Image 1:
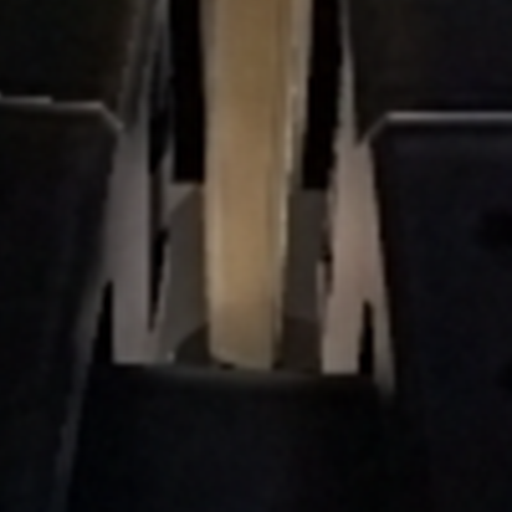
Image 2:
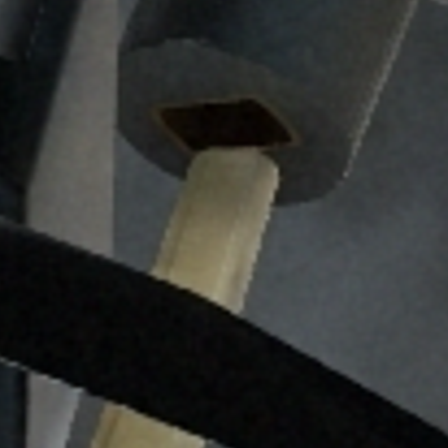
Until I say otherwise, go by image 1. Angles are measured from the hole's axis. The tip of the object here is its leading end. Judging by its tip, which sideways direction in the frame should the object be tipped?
Left
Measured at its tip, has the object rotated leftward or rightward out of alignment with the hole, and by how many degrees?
Rightward, 4°
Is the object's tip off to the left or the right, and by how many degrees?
The right, 4°
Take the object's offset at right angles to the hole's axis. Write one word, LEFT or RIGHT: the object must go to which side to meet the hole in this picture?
RIGHT
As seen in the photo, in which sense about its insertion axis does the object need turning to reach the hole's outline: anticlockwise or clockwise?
anticlockwise
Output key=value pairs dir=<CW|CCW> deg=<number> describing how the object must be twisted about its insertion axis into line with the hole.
dir=CCW deg=16
